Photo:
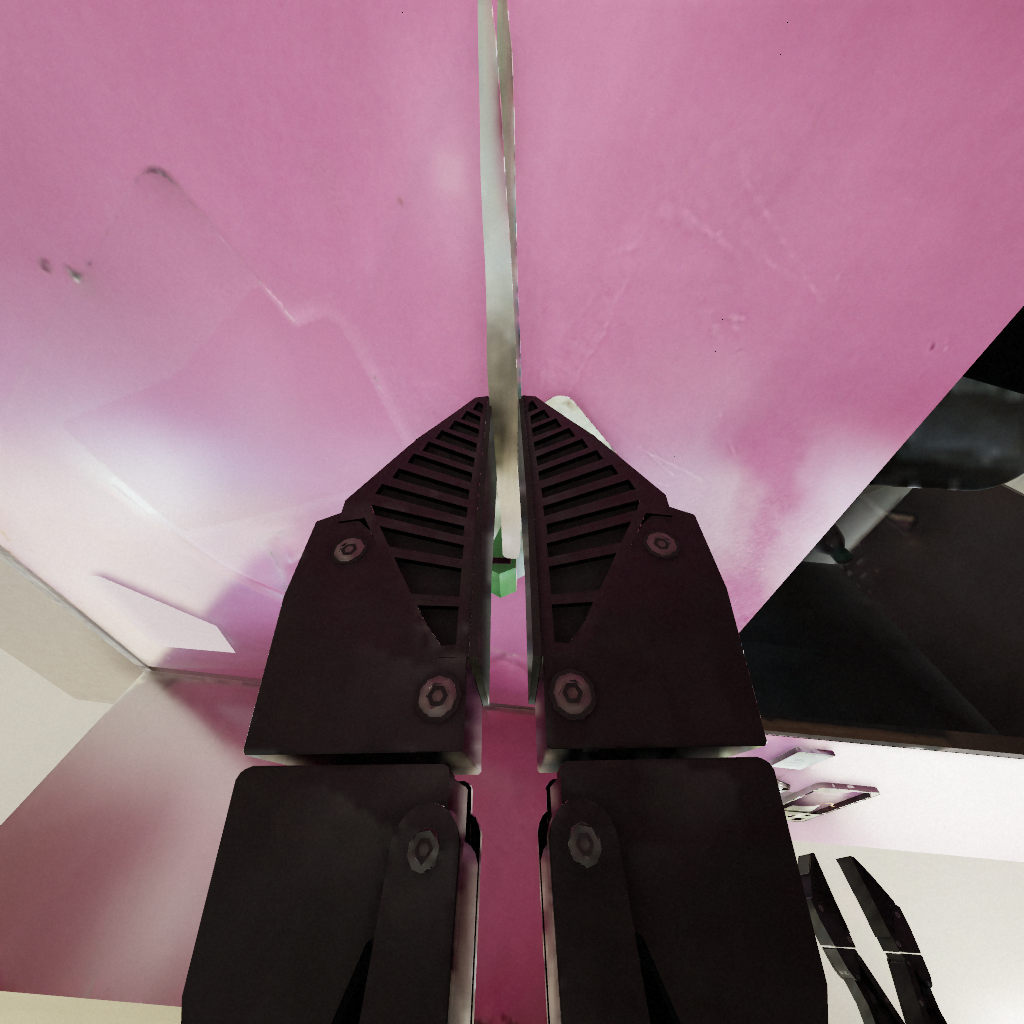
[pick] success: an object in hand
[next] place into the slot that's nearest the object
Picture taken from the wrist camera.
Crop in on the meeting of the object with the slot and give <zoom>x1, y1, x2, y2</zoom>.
<zoom>460, 490, 570, 600</zoom>
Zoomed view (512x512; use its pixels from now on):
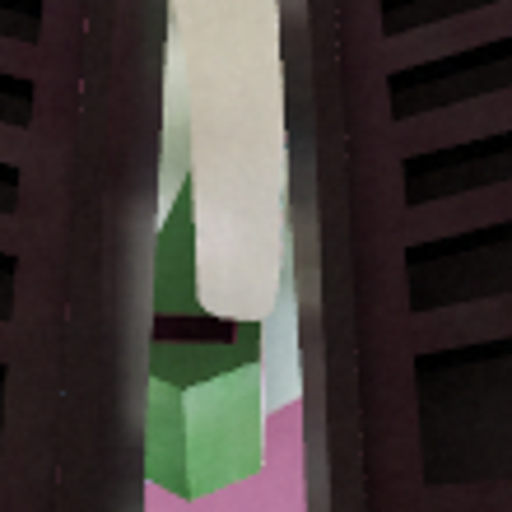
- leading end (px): (237, 309)
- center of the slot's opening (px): (189, 328)
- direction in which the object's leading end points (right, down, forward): [0.01, 0.60, 0.80]
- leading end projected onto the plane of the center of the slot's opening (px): (239, 378)
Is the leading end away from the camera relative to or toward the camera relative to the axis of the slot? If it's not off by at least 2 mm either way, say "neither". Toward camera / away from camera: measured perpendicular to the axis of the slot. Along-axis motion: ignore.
toward
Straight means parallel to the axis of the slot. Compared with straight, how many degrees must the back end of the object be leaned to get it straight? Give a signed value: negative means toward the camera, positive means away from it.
+15°
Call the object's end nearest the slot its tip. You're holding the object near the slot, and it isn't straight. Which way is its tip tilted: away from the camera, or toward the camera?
away
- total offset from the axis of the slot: 8.5 mm
